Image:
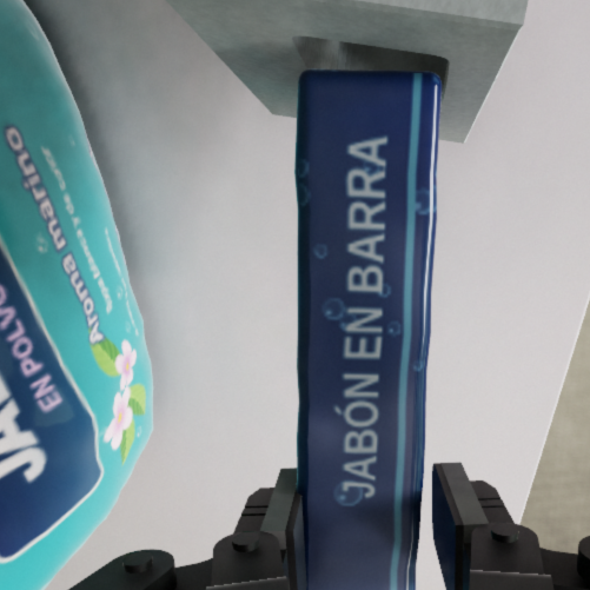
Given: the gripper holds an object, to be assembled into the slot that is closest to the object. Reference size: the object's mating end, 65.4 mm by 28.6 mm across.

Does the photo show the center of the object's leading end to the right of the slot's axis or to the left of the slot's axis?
left
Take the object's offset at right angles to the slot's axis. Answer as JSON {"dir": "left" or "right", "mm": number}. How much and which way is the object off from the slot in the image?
{"dir": "left", "mm": 1.9}
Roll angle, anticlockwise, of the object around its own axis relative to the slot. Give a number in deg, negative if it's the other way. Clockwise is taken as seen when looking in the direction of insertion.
-4
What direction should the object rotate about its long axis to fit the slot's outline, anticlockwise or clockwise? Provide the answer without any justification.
anticlockwise
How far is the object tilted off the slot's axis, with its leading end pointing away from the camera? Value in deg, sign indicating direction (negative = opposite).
0
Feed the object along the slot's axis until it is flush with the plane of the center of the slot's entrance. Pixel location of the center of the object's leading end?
(370, 89)
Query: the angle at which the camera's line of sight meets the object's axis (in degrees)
79
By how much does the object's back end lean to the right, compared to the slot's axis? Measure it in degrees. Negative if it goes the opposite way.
7
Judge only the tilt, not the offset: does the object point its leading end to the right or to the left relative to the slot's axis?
left
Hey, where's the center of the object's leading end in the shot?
(368, 102)
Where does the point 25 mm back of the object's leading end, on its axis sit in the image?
(365, 214)
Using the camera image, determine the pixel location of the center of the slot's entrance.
(378, 91)
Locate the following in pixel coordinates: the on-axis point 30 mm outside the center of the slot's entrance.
(359, 224)
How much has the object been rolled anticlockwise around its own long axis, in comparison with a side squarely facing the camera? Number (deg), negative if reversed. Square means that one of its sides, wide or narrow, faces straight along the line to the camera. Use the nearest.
0
